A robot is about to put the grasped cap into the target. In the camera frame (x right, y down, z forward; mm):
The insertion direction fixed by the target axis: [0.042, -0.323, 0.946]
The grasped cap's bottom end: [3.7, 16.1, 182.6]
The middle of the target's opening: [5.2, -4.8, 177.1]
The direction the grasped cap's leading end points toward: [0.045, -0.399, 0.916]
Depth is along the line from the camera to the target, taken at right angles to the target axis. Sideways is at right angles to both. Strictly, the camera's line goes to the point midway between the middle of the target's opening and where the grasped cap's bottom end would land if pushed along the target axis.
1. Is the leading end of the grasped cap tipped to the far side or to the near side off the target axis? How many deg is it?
5° to the near side
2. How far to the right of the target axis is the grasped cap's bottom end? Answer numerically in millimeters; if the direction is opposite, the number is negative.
-0.5
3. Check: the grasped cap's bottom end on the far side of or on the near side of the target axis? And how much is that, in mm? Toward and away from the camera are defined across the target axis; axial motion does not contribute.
21.6 mm to the far side
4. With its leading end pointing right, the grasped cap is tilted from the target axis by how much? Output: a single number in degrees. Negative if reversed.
0
